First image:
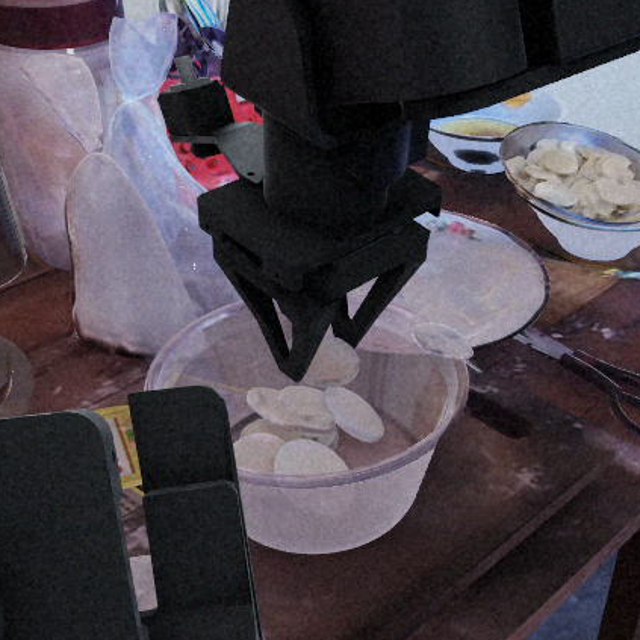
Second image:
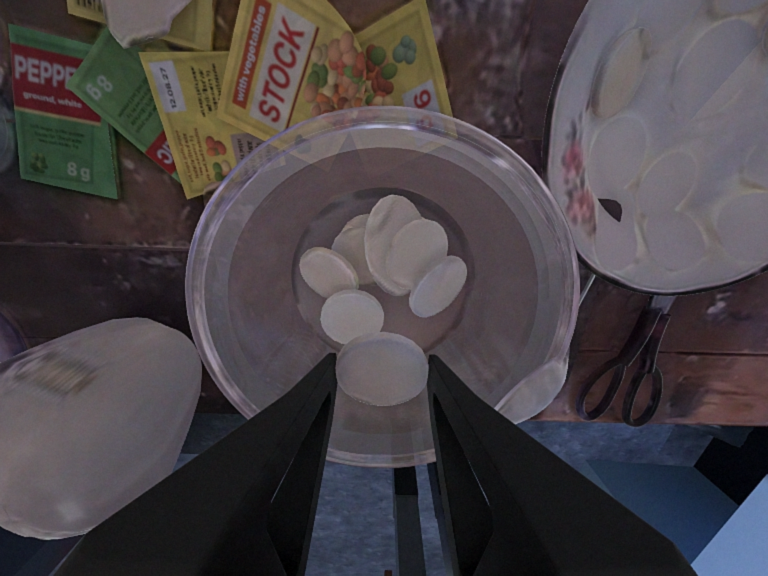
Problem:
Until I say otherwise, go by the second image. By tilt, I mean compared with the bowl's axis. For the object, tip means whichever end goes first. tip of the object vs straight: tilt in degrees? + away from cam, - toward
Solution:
-11°

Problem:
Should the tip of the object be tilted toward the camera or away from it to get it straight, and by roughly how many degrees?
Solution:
Away from the camera, 11°

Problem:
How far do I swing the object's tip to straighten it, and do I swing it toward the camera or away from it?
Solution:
11°, away from the camera

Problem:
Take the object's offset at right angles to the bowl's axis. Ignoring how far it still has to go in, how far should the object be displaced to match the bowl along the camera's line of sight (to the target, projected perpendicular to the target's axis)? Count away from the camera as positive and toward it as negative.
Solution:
-10.4 mm

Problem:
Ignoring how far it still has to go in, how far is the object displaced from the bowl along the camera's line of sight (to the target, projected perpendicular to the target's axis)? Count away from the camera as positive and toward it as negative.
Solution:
+10.4 mm

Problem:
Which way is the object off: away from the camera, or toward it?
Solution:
away
